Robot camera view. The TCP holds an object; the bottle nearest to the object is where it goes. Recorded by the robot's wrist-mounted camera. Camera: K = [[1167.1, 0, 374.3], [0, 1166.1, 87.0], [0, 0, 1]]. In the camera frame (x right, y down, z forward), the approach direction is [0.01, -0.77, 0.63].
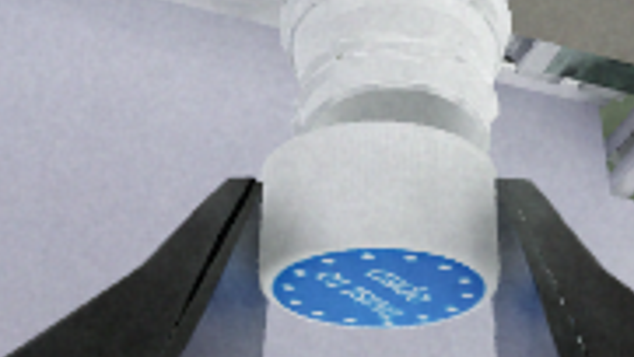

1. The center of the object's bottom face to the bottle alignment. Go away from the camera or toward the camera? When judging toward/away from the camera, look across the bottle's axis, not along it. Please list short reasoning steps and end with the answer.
Leading end at (378, 178), bottle at (395, 143)
Gap along the axis ≈ 3.6 mm
Pushed straight on, it lands at (379, 156)
Its miss has a component of 12.3 px away from the camera
Scale that way ≈ 4.53 px/mm
Offset = 12.3 / 4.53 = 2.7 mm
Answer: toward
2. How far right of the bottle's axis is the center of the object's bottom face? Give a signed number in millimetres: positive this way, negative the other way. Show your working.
Leading end at (378, 178), bottle at (395, 143)
Gap along the axis ≈ 3.6 mm
Pushed straight on, it lands at (379, 156)
Its miss has a component of 15.7 px left
Scale that way ≈ 7.65 px/mm
Offset = 15.7 / 7.65 = 2.1 mm
Answer: -2.1
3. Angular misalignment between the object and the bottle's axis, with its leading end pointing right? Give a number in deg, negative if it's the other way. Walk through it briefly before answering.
Leading end at (378, 178)
10 mm back along its center line: (378, 249)
If it were straight, that would be at (377, 244)
The difference has a component of 0.7 px right
At about 8.02 px/mm, that's 0.7 / 8.02 = 0.1 mm
Its back end leans asin(0.1 / 10) = 1° that way, so its leading end points left
Answer: -1
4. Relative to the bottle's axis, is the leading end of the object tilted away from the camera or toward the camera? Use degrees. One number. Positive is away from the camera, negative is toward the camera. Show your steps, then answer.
If it were straight, the object would be seen about 55° from end-on
It's seen about 63° from end-on
Its back end leans 63 - 55 = 8° away from the camera, so its leading end points toward the camera
Answer: -8
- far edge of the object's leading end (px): (378, 227)
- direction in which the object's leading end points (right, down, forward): [0.01, -0.85, 0.52]
